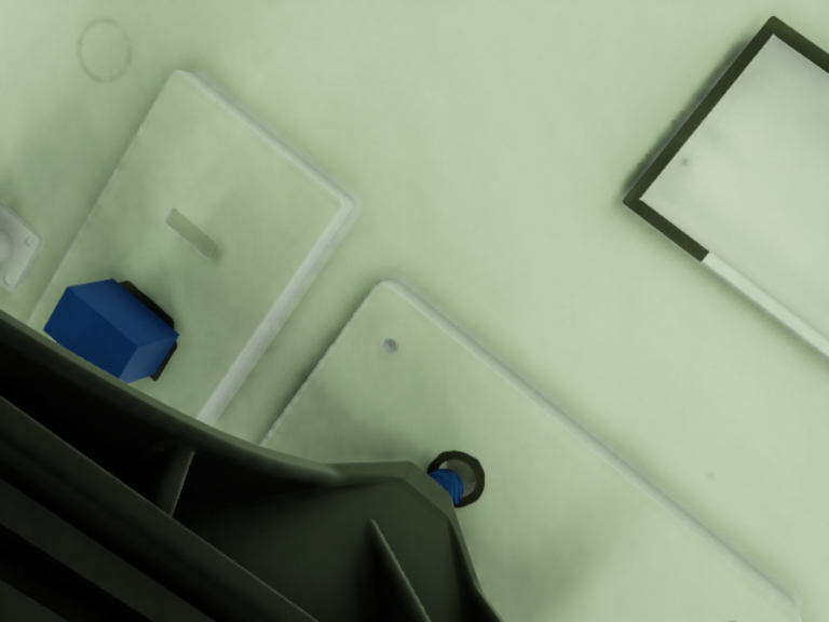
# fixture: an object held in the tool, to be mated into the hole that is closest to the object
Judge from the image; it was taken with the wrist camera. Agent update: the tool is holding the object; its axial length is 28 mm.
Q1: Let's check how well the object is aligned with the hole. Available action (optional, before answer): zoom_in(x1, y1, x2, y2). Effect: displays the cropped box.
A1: zoom_in(410, 430, 520, 540)
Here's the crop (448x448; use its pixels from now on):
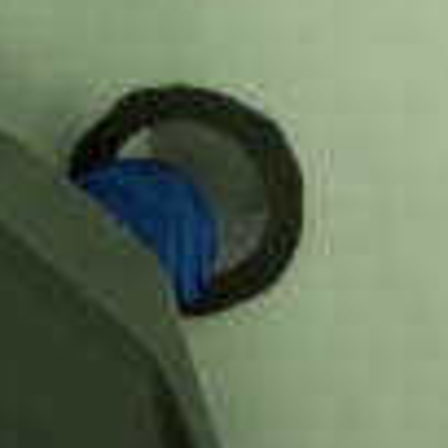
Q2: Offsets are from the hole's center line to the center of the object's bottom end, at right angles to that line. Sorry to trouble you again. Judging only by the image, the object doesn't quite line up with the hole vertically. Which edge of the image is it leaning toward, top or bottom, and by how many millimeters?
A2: Bottom, 1.7 mm
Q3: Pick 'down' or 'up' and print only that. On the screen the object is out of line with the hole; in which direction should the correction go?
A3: up
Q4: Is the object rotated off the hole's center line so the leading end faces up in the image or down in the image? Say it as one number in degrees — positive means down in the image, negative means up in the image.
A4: 8
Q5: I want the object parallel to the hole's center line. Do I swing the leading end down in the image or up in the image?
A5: Up
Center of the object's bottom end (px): (143, 234)
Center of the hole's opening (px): (185, 201)
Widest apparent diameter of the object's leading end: 161 px
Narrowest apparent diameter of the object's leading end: 145 px
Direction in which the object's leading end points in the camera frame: [0.38, 0.00, 0.92]
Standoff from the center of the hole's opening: 1.1 mm
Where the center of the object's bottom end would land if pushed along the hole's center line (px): (148, 227)
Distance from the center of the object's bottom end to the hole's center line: 2.6 mm
